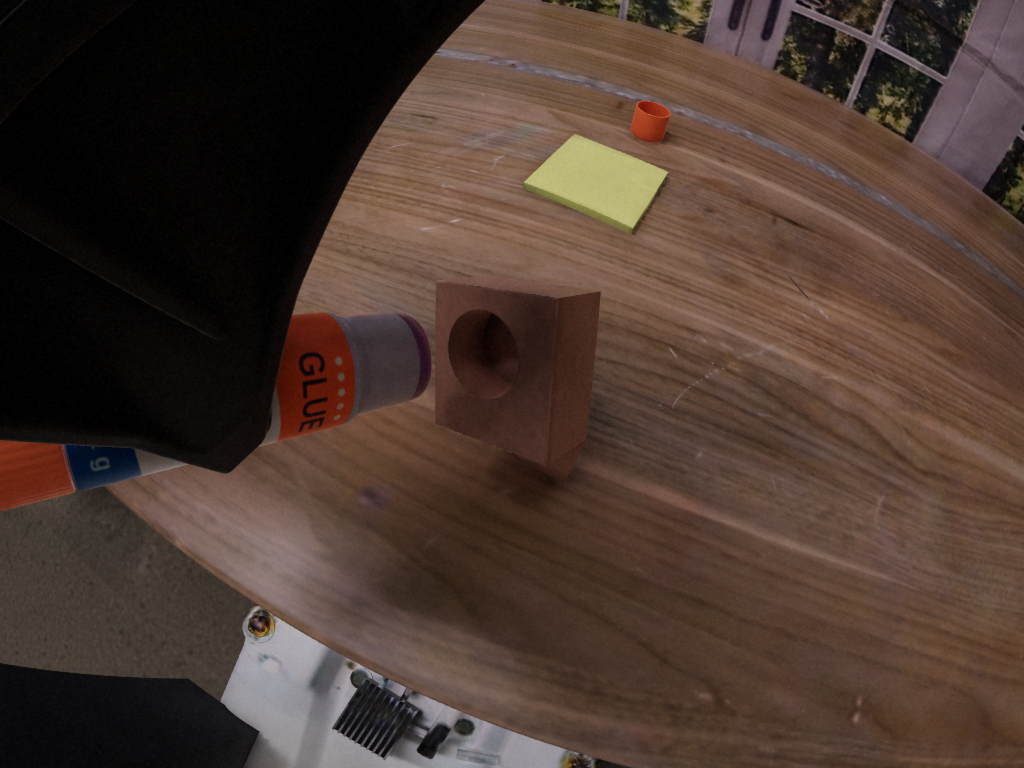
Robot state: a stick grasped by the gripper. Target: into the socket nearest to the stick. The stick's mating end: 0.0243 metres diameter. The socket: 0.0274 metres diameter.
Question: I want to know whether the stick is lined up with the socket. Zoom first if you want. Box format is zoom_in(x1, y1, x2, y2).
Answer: zoom_in(290, 160, 610, 480)
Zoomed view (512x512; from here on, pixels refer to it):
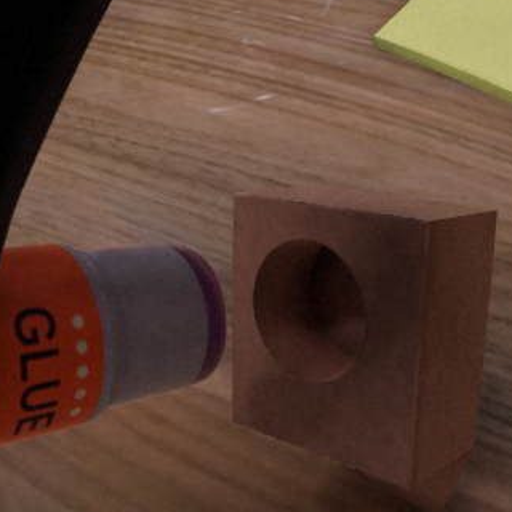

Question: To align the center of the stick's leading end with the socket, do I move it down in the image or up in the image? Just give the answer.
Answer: Down

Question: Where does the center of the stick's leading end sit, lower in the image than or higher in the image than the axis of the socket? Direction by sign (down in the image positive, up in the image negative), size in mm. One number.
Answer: -5.2

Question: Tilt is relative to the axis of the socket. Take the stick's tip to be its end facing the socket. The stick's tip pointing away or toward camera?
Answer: toward

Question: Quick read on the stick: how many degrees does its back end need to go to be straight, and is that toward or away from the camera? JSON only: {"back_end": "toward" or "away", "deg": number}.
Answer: {"back_end": "toward", "deg": 2}

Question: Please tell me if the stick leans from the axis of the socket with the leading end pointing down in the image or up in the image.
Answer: Down

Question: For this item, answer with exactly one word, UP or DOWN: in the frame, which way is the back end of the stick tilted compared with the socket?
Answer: UP

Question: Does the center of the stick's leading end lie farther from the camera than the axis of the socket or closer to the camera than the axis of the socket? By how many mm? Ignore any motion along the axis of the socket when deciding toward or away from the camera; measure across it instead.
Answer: Farther, 3.7 mm

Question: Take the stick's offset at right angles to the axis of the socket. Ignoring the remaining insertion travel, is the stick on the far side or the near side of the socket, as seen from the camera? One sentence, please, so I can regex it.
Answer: It is on the far side.
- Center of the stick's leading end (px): (189, 312)
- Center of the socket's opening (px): (306, 311)
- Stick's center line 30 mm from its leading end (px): (29, 339)
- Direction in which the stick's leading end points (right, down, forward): [0.64, -0.16, 0.75]
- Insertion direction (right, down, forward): [0.60, -0.23, 0.77]
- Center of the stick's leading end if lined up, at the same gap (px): (211, 339)
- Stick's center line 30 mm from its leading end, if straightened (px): (36, 353)
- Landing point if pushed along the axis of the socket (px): (285, 288)
